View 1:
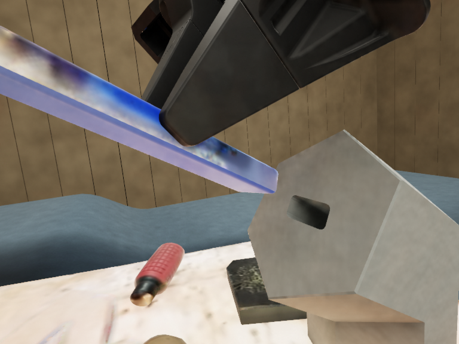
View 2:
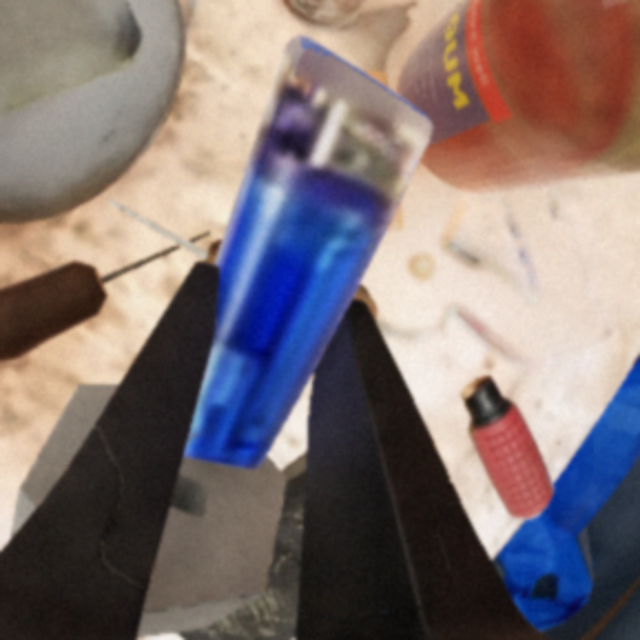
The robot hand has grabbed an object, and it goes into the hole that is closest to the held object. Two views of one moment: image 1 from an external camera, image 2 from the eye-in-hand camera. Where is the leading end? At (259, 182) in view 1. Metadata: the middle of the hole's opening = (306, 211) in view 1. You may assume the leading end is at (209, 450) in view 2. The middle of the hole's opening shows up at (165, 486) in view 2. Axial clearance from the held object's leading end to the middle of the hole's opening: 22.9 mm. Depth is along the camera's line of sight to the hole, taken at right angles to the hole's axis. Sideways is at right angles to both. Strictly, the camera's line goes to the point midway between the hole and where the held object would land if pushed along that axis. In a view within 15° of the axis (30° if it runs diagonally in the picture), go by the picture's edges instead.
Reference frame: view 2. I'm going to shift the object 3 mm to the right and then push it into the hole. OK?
No. That move goes the wrong way. Swing the object's back end 8° to the right and 3° nearer to the camera, pivoting on its leading end. Turn it 11° clockwise, as seen from its back end. Move the object 3 mm to the left. Then push it straight in.
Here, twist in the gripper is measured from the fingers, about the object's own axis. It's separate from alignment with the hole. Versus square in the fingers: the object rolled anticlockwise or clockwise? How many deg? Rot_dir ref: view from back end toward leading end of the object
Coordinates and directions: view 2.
1° clockwise
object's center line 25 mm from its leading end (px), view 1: (202, 156)
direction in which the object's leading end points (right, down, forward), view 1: [0.76, 0.34, 0.56]
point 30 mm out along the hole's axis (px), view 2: (209, 423)
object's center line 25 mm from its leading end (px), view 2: (245, 368)
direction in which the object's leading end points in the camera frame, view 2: [-0.29, 0.82, 0.49]
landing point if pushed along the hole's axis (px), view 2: (176, 494)
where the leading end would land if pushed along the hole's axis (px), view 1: (302, 206)
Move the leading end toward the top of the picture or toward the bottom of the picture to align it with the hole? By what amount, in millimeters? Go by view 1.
1 mm down
